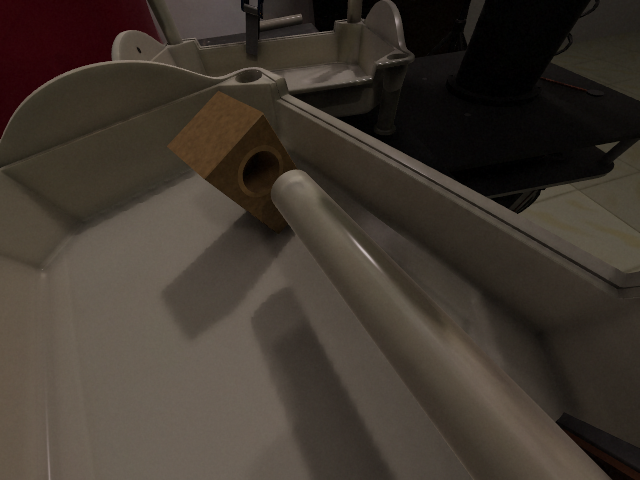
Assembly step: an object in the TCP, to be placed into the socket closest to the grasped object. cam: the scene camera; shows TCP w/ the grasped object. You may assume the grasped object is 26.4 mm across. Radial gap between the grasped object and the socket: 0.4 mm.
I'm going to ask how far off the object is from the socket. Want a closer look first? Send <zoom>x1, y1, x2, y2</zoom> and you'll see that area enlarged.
<zoom>160, 90, 410, 340</zoom>
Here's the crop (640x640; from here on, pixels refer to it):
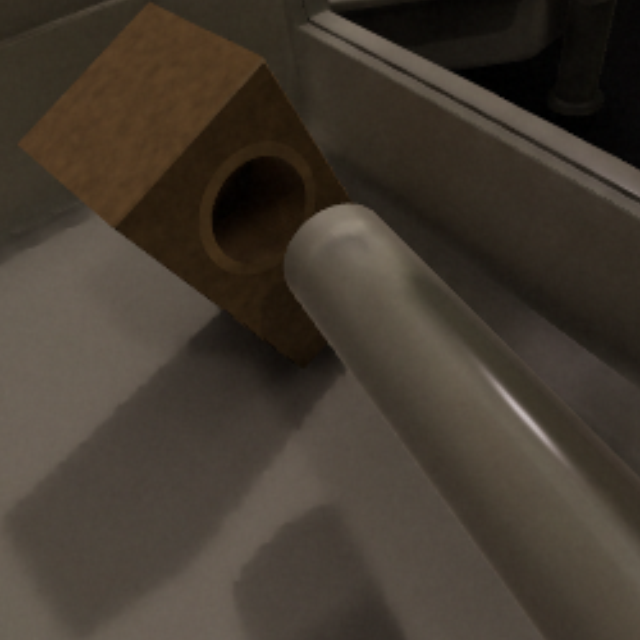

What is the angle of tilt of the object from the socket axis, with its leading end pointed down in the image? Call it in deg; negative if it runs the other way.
-11

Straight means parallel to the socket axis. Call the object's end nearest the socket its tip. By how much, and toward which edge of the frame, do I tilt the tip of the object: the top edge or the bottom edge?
11° toward the bottom edge

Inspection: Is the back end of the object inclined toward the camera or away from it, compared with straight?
The back end is inclined 9° toward the camera.

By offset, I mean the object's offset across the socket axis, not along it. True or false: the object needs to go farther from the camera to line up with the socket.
False
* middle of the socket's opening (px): [261, 212]
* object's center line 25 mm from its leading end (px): [391, 321]
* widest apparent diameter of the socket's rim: 112 px
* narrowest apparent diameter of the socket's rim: 88 px
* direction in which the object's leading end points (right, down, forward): [-0.53, -0.66, 0.53]
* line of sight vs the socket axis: 43°
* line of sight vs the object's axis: 43°
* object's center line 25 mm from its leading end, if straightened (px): [414, 309]
